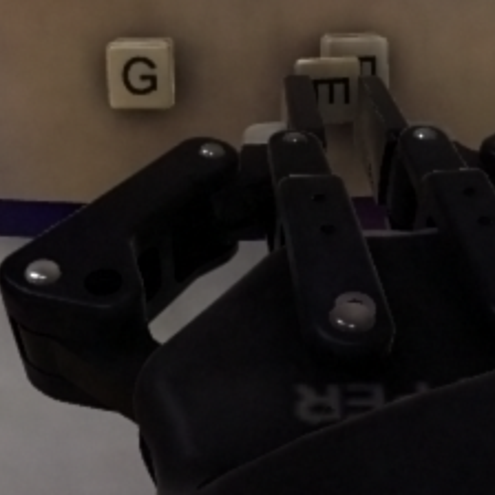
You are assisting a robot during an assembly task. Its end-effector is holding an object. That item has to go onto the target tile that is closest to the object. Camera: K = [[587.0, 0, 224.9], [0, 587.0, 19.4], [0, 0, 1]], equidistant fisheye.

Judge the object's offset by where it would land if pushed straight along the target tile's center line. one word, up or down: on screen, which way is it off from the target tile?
down
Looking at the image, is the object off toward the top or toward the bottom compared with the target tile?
It's off toward the bottom of the image.
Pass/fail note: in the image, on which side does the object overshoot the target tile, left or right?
Left
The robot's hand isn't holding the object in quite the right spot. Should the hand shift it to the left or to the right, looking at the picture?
It should shift it to the right.
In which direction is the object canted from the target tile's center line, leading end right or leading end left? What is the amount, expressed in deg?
Hard to tell from this view: probably between 10° left and 22° right. A closer look or another angle would help.
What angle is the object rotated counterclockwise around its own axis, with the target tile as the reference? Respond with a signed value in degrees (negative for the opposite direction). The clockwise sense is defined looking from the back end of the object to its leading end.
1
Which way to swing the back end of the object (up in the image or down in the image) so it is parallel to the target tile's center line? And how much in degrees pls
Hard to tell from this view: somewhere between 28° up and 4° down. I'd look again from closer, or from another side.
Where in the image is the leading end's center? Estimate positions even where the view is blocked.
(327, 89)
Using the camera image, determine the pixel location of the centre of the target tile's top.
(358, 69)
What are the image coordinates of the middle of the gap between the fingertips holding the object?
(328, 107)
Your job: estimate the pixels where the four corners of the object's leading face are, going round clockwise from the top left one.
(294, 59), (357, 56), (358, 118), (296, 122)
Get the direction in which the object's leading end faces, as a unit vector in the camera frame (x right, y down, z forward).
[0.03, -0.04, 1.00]
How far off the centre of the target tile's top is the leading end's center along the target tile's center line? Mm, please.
Can't tell exactly when looking along the axis: roughly 0 to 10 mm. A look from the side would settle it.
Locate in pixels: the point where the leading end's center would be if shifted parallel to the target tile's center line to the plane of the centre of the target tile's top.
(326, 88)
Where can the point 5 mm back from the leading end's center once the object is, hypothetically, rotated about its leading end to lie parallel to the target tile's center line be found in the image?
(329, 92)
